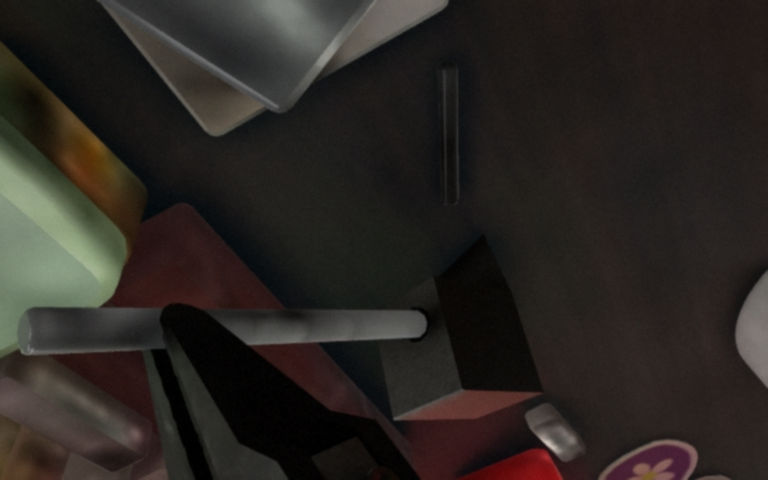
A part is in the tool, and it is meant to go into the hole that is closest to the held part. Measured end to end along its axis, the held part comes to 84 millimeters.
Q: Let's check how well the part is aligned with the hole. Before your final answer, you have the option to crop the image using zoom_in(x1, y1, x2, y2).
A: zoom_in(300, 220, 470, 390)
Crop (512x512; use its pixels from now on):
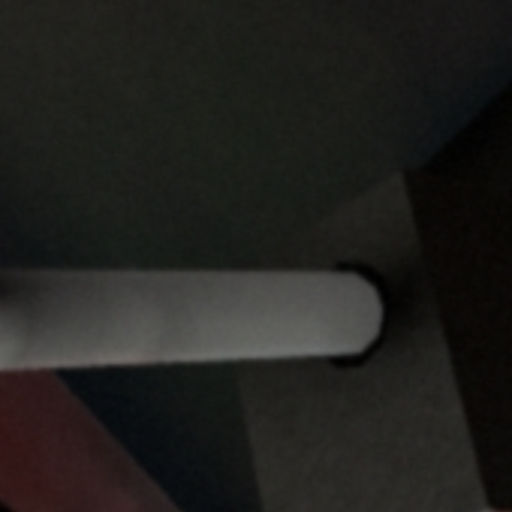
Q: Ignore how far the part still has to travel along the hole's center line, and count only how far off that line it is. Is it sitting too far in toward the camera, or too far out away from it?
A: Too far in toward the camera
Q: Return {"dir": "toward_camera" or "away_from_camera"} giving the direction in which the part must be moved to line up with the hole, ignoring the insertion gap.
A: {"dir": "away_from_camera"}
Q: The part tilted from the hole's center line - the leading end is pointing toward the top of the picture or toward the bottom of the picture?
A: up
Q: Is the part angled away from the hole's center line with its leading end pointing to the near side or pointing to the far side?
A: far side
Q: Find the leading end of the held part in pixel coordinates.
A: (354, 313)
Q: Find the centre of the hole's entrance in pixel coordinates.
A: (350, 313)
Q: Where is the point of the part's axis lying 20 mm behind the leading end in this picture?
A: (179, 316)
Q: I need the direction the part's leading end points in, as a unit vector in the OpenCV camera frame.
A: [0.67, 0.10, 0.74]
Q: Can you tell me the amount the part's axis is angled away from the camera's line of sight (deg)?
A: 38 deg
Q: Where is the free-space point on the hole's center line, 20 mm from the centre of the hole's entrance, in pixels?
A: (162, 287)
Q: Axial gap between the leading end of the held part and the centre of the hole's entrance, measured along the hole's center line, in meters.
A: 0.0020 m
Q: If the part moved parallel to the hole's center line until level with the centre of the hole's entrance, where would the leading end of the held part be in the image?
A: (371, 315)
